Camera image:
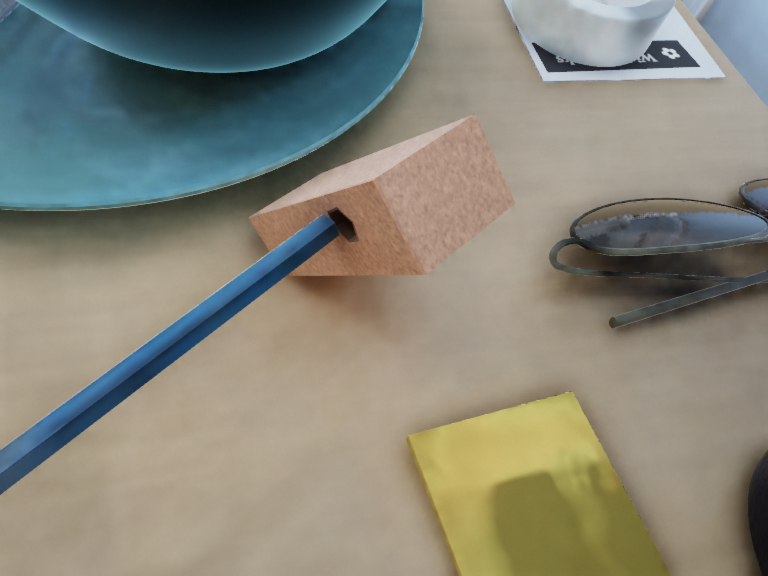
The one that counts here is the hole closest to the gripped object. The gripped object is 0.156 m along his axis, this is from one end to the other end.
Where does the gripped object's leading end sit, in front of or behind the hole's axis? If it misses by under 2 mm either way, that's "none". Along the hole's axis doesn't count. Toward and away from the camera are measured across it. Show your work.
Leading end at [329, 224], hole at [343, 225]
Gap along the axis ≈ 0.4 mm
Pushed straight in, it lands at [331, 223]
Its miss has a component of 9.1 px away from the viewer
Scale that way ≈ 1.78 px/mm
Offset = 9.1 / 1.78 = 5.1 mm
Answer: behind
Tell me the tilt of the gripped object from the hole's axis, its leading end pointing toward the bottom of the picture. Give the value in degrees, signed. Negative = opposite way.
-3
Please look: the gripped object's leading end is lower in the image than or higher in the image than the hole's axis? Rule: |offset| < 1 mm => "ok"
higher
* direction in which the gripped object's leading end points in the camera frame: [0.69, -0.60, 0.41]
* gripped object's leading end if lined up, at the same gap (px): [342, 225]
